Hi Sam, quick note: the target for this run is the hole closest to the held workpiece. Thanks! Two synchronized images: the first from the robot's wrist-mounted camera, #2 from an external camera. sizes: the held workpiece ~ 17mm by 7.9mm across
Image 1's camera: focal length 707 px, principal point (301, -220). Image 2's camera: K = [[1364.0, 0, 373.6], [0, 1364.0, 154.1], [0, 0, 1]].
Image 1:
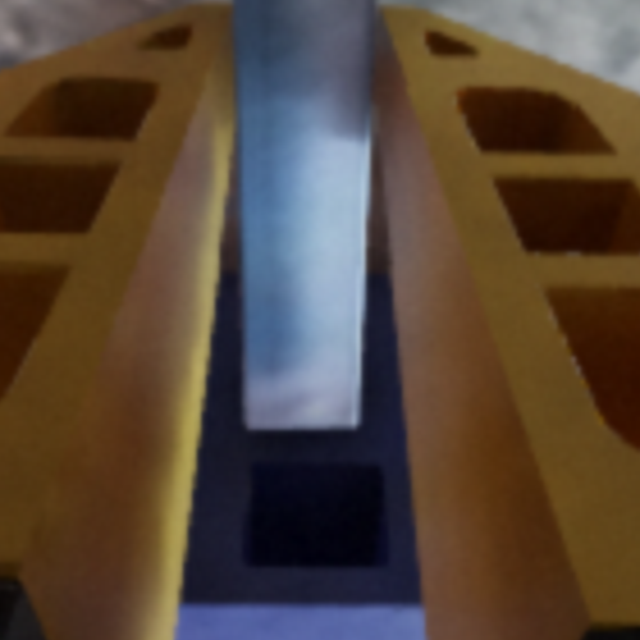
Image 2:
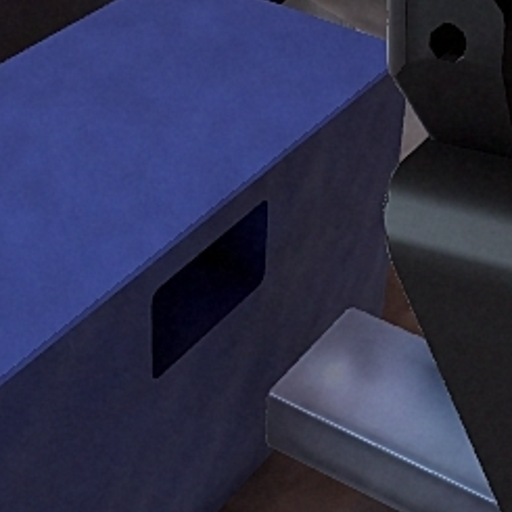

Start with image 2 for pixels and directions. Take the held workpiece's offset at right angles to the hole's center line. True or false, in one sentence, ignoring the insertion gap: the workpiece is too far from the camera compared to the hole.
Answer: True, it is too far from the camera.
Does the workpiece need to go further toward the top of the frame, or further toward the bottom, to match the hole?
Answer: Further toward the top
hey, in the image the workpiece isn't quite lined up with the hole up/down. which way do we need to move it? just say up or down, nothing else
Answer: up
